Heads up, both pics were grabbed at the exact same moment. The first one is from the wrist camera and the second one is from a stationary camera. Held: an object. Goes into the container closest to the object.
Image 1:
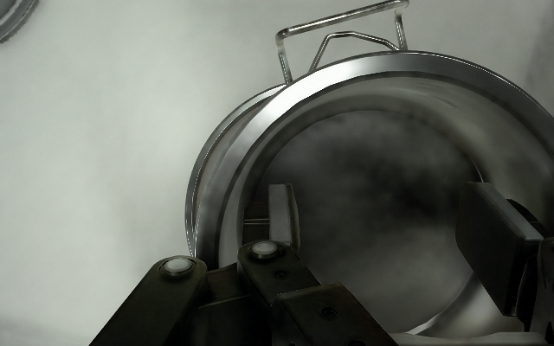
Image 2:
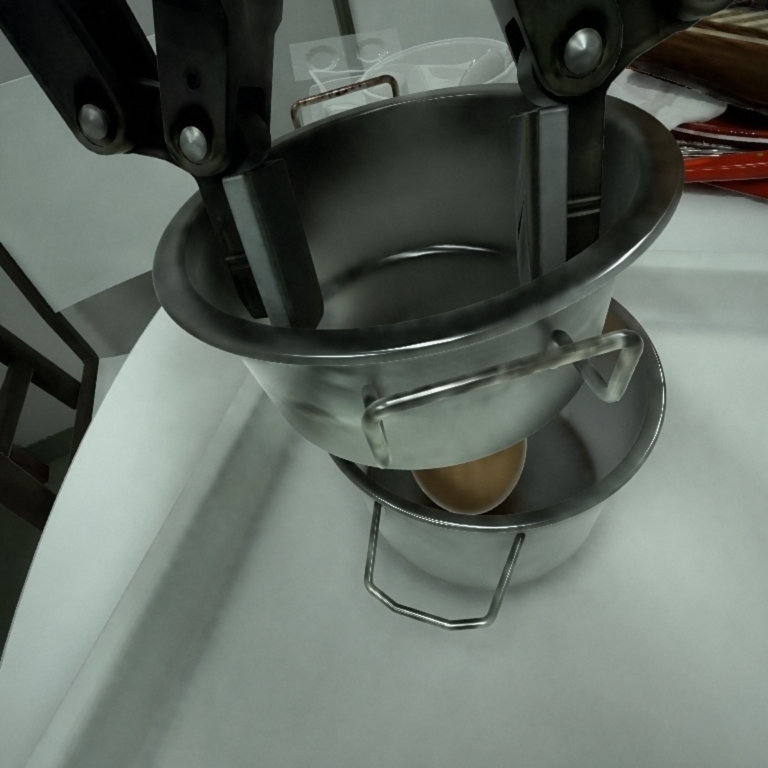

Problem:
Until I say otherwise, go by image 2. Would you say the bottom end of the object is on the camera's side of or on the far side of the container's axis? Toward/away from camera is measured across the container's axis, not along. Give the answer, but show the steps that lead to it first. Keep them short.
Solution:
Leading end at (424, 339), container at (475, 363)
Gap along the axis ≈ 10.1 mm
Pushed straight in, it lands at (427, 363)
Its miss has a component of 4.3 px away from the camera
Scale that way ≈ 2.64 px/mm
Offset = 4.3 / 2.64 = 1.6 mm
Answer: far side

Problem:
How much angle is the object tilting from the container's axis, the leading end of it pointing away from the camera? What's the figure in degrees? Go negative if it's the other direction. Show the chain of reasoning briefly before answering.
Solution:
If it were straight, the object would be seen about 44° from end-on
It's seen about 48° from end-on
Its rear end leans 48 - 44 = 4° away from the camera, so its leading end points towards the camera
Answer: -4

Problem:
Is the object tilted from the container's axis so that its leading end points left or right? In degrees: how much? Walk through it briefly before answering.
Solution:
Leading end at (424, 339)
30 mm back along its center line: (405, 242)
If it were straight, that would be at (411, 246)
The difference has a component of 6.4 px left
At about 4.46 px/mm, that's 6.4 / 4.46 = 1.4 mm
Its rear end leans asin(1.4 / 30) = 3° that way, so its leading end points right
Answer: right, 3 deg

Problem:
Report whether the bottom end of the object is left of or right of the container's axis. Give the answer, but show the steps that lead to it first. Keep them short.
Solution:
Leading end at (424, 339), container at (475, 363)
Gap along the axis ≈ 10.1 mm
Pushed straight in, it lands at (427, 363)
Its miss has a component of 47.5 px left
Scale that way ≈ 3.51 px/mm
Offset = 47.5 / 3.51 = 13.5 mm
Answer: left
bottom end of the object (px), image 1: (366, 225)
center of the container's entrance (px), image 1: (322, 217)
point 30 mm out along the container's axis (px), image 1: (328, 228)
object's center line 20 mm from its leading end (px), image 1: (378, 238)
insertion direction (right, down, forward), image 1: [0.03, -0.03, 1.00]
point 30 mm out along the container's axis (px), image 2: (474, 280)
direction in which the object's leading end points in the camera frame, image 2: [0.21, 0.66, 0.73]
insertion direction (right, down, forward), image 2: [0.16, 0.61, 0.77]
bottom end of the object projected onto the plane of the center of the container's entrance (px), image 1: (362, 221)
